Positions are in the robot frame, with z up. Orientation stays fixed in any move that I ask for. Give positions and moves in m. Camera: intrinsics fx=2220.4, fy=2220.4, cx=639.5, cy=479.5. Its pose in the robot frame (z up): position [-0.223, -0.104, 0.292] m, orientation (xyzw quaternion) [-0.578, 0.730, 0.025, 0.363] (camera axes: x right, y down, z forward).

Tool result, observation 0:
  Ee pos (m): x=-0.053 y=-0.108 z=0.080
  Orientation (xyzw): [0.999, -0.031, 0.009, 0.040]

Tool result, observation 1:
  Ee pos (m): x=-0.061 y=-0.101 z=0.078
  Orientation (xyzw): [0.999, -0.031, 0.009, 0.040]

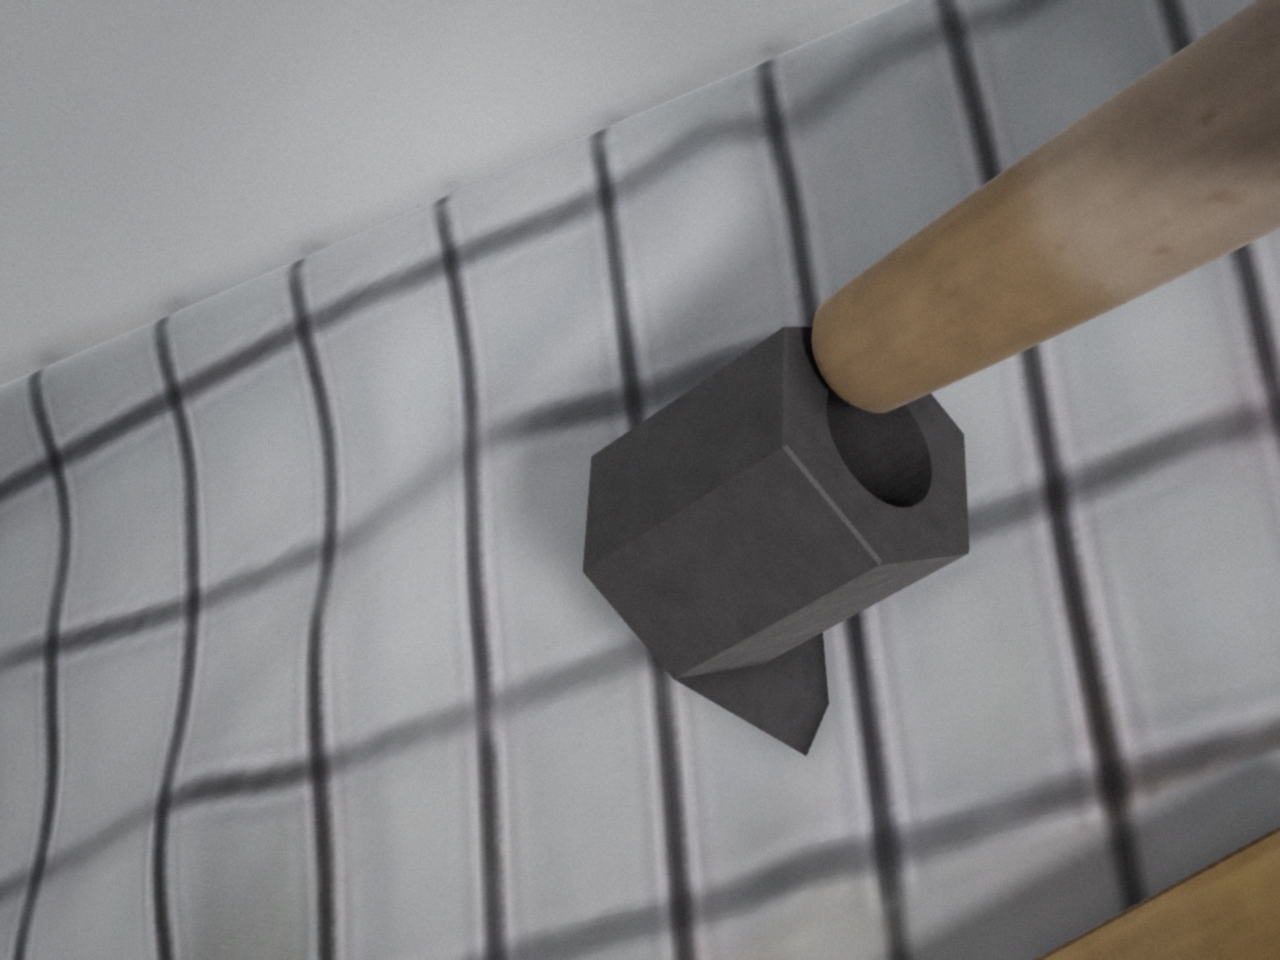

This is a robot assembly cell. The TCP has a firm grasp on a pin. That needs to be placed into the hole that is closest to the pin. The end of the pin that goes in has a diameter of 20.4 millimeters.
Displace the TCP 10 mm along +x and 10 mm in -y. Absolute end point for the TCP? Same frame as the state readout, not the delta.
x=-0.051 y=-0.111 z=0.078
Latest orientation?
[0.999, -0.031, 0.009, 0.040]
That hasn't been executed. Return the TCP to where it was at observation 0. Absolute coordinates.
x=-0.053 y=-0.108 z=0.080
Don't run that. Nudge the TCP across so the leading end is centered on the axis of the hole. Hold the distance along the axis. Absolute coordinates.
x=-0.071 y=-0.103 z=0.072
